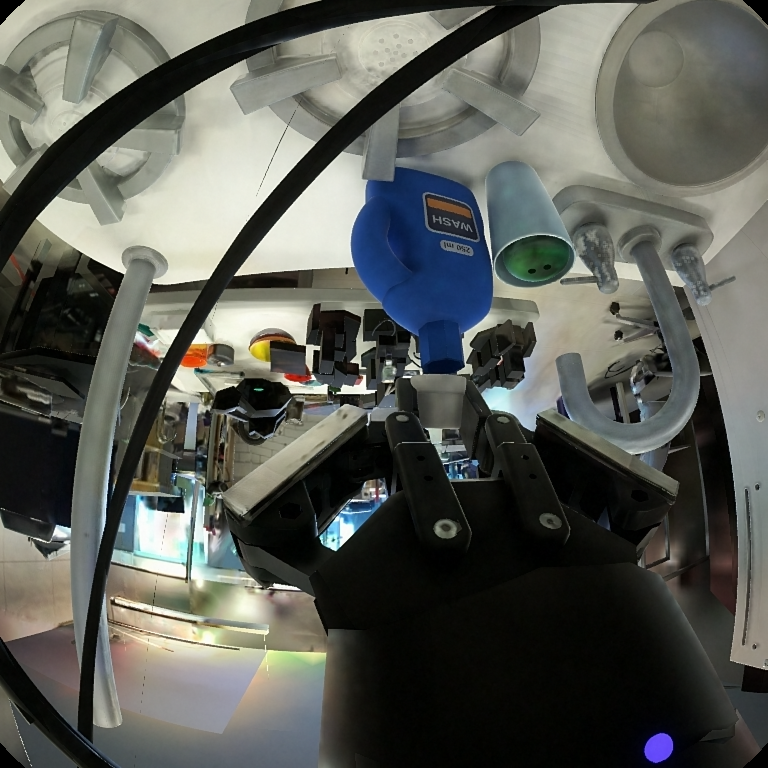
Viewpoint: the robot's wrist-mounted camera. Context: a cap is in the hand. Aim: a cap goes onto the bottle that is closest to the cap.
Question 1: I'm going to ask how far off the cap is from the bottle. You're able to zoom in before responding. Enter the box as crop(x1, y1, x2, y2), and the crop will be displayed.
crop(380, 330, 500, 450)
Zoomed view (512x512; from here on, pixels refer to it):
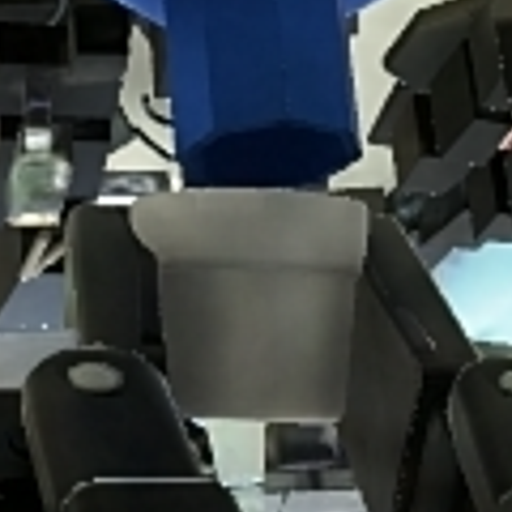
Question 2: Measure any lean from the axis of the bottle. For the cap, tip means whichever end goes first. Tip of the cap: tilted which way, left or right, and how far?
6° to the right
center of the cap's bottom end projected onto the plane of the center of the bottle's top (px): [246, 174]
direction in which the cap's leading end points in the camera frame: [0.04, -0.99, 0.11]
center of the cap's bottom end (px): [249, 204]
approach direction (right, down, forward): [-0.02, -0.94, 0.34]
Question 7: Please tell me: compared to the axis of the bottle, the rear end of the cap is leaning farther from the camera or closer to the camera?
farther
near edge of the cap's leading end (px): [243, 187]
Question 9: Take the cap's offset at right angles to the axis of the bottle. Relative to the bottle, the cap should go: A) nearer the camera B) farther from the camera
A
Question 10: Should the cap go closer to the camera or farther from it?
Closer
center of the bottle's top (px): [269, 157]
